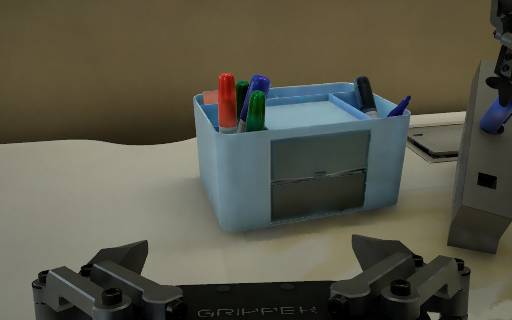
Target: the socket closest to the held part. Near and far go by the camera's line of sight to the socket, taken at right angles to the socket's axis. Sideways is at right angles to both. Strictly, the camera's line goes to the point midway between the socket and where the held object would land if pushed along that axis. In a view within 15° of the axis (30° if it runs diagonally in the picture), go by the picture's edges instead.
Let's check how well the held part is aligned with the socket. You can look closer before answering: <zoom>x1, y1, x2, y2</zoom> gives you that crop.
<zoom>412, 60, 512, 160</zoom>
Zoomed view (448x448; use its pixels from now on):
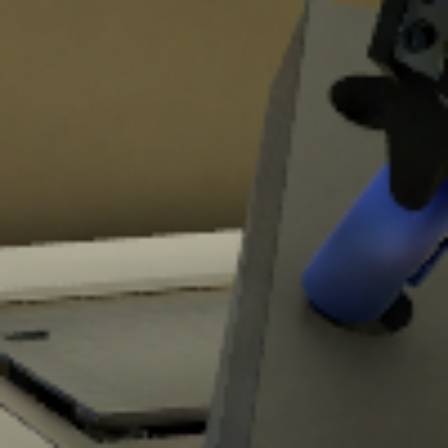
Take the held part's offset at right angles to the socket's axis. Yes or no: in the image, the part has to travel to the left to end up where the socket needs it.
No
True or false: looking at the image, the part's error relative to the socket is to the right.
False
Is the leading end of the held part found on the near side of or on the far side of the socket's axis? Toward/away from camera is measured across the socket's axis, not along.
near side
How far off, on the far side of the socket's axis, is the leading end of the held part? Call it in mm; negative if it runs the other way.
-2.6
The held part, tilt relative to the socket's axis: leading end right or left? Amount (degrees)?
left, 8 degrees
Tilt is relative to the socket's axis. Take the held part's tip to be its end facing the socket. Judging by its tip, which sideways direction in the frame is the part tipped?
Left
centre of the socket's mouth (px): (359, 299)
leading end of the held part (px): (343, 291)
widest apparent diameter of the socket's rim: 111 px
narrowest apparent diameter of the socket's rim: 65 px
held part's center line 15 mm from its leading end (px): (377, 247)
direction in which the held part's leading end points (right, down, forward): [-0.05, 0.54, 0.84]
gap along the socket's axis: 2.8 mm
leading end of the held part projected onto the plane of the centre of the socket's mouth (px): (338, 300)
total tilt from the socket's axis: 10 degrees
